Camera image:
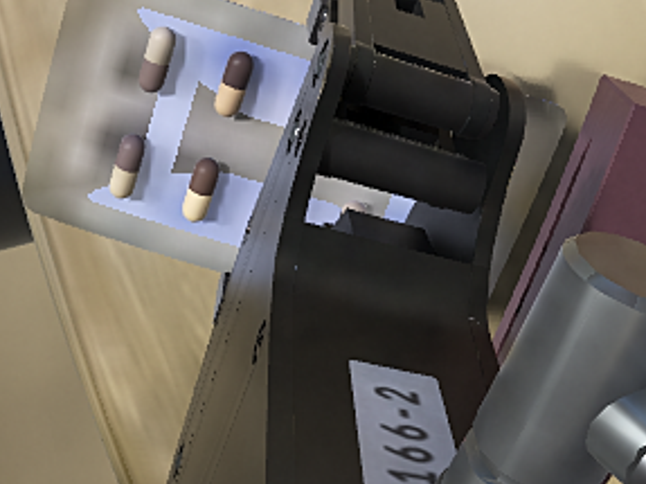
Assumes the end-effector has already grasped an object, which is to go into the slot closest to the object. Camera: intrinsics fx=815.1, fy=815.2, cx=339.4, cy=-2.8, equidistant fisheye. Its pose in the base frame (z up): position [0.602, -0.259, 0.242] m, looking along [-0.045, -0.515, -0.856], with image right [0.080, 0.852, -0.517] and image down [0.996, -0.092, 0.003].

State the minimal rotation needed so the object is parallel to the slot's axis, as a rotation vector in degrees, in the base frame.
[6, -2, 2]
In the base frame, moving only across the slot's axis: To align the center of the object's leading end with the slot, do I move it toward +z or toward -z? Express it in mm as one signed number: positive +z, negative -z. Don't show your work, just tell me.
10
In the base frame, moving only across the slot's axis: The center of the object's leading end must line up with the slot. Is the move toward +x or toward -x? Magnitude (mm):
+x, 5 mm
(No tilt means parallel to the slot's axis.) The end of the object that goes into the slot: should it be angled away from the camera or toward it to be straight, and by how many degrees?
Toward the camera, 7°
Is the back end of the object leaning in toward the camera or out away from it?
toward
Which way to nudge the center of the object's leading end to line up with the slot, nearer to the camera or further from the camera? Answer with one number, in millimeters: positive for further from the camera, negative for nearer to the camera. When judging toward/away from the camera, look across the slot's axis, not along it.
-10
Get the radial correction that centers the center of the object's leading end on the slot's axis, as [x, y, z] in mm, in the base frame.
[4.7, 4.1, 10.1]
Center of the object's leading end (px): (521, 227)
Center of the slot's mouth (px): (538, 264)
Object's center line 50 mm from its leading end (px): (308, 169)
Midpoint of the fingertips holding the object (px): (302, 162)
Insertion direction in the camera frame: [0.96, 0.30, 0.00]
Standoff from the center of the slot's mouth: 3 mm
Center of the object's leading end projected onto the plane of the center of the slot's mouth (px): (533, 230)
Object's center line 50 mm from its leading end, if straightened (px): (307, 166)
